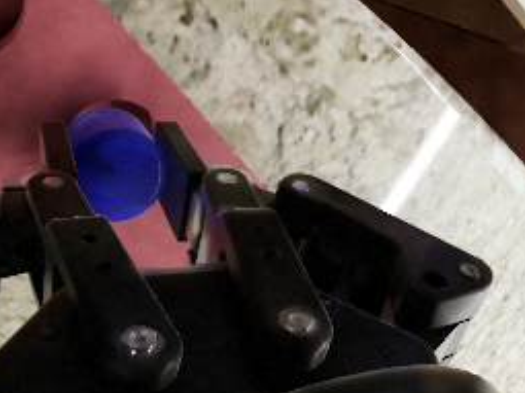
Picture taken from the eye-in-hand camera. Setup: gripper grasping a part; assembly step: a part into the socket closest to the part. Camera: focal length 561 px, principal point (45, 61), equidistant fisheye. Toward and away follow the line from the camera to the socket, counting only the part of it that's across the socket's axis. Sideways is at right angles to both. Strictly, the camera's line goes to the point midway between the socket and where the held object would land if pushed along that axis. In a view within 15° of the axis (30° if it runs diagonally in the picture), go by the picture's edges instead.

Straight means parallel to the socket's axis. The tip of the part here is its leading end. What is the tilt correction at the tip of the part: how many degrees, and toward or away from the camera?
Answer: 5° toward the camera
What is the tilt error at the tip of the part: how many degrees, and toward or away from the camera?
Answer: 5° away from the camera
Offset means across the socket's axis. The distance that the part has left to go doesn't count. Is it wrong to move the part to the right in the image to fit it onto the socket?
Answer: No
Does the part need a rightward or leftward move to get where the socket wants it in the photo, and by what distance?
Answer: Rightward, 3.1 mm
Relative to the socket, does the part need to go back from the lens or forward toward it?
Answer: Back from the lens, 3.4 mm.
